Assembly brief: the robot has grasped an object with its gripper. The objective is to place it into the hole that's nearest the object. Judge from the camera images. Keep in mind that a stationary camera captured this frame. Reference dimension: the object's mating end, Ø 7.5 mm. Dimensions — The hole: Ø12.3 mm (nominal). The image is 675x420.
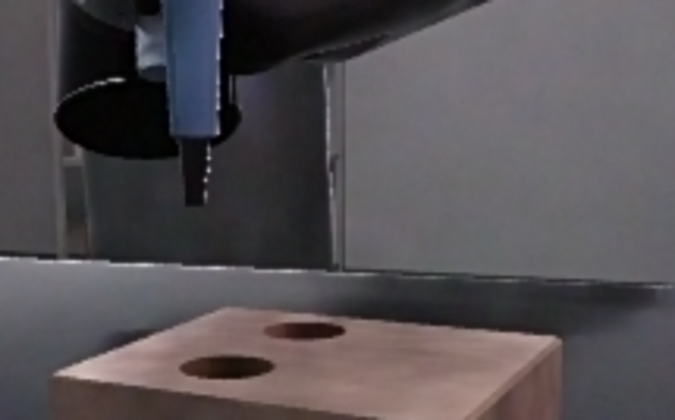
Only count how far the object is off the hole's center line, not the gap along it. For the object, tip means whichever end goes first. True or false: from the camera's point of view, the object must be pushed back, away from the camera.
False

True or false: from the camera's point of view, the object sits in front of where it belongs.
False

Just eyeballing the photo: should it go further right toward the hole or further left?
It should go further right.
